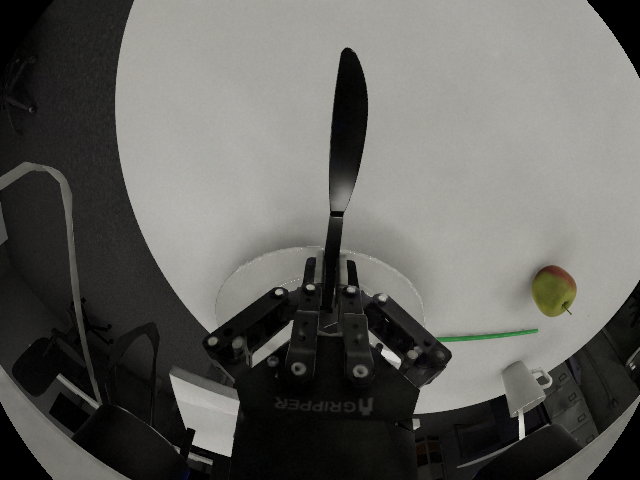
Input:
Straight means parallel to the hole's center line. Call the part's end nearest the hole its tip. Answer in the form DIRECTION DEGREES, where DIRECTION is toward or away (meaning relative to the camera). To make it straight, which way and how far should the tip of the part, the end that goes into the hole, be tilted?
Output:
toward 14

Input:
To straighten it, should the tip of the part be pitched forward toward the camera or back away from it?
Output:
The tip should be pitched forward toward the camera.
